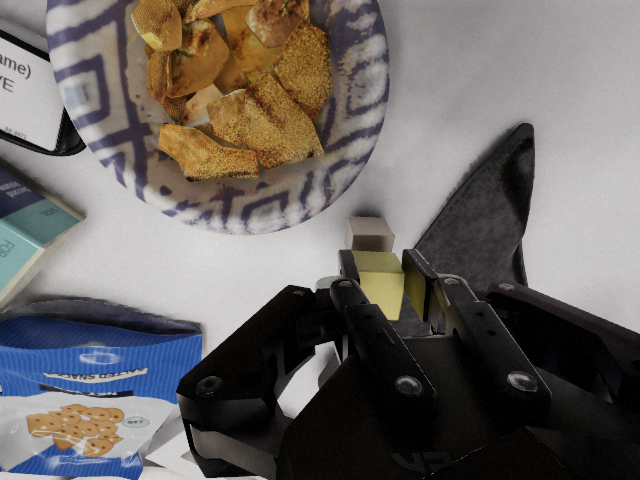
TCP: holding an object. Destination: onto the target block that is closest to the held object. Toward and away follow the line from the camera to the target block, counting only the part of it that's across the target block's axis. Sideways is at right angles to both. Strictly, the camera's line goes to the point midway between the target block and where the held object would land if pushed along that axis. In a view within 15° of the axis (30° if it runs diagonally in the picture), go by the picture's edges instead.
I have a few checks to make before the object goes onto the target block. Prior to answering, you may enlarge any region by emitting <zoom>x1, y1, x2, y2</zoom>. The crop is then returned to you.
<zoom>300, 220, 410, 330</zoom>
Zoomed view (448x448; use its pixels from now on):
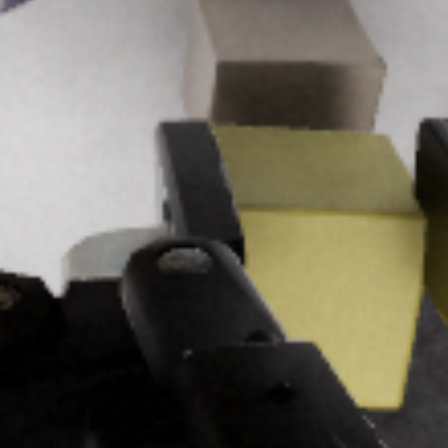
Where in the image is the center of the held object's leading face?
(277,216)
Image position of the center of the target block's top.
(292,124)
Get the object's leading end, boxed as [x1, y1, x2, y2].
[170, 121, 389, 306]
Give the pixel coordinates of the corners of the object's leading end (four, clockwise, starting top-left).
(189,121), (389,132), (361,306), (170,297)
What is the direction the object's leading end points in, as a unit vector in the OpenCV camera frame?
[-0.03, -0.34, 0.94]
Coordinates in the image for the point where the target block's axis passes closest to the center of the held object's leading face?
(312,166)
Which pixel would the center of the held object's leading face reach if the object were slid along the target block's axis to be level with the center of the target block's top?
(260,172)
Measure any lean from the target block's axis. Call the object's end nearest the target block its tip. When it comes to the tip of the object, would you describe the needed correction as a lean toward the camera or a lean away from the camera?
Toward
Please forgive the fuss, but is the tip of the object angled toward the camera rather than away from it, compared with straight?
No
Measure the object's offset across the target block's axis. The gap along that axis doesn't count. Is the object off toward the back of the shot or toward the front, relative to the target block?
Toward the back
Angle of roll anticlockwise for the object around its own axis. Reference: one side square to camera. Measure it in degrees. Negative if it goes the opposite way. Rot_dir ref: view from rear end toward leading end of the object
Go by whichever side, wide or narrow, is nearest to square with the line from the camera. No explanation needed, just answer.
-26
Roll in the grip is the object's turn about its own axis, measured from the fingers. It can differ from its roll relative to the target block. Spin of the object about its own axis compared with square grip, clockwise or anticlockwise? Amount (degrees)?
Clockwise, 6°
